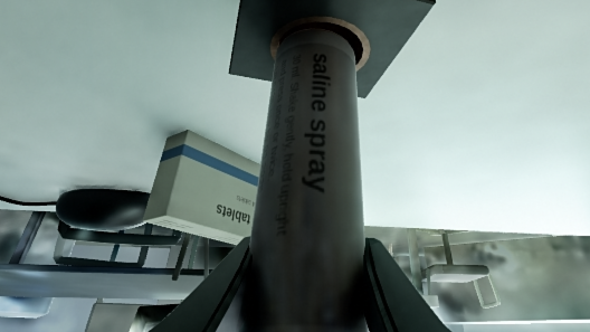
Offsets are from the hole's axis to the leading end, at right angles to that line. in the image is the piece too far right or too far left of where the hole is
too far left
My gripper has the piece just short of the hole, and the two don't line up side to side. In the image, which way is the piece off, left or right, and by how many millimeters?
Left, 2 mm
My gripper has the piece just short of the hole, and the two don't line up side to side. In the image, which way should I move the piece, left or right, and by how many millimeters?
Right, 2 mm
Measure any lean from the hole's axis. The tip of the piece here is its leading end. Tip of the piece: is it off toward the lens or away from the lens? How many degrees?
Away from the lens, 4°
